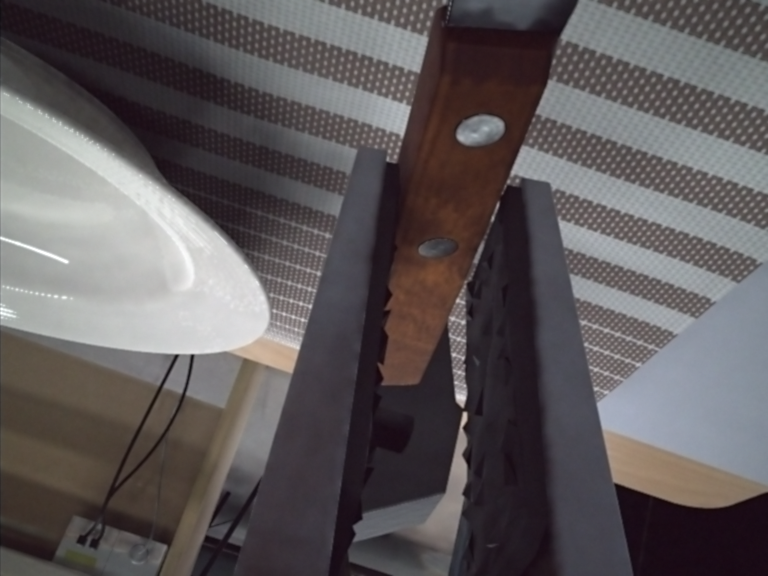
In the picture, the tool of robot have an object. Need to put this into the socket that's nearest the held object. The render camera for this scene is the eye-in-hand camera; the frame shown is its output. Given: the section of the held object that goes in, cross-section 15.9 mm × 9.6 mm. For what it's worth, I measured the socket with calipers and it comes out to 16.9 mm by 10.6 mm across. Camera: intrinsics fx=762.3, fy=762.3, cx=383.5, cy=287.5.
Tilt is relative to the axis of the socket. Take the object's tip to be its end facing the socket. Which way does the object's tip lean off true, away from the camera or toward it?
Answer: Away
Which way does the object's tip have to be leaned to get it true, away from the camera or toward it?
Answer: Toward
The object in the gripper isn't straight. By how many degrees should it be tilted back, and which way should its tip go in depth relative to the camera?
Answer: 3°, tip toward the camera
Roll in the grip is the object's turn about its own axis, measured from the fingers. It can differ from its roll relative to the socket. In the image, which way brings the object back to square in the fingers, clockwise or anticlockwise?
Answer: clockwise
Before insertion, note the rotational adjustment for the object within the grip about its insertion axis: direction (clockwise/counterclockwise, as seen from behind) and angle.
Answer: Clockwise, 10°
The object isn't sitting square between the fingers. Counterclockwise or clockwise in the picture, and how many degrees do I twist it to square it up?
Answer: Clockwise, 10°
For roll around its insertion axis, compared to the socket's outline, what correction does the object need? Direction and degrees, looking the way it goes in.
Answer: Clockwise 17°
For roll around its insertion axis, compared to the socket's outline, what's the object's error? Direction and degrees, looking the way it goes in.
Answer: Counterclockwise 17°
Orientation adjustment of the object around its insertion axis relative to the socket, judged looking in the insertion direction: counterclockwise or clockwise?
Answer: clockwise
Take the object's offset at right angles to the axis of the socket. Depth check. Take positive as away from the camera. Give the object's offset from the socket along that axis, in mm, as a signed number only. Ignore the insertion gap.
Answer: +0.8
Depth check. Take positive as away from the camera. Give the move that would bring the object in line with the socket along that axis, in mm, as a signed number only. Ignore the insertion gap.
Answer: -0.8
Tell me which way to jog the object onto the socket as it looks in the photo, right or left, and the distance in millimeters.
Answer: Right, 2.7 millimeters
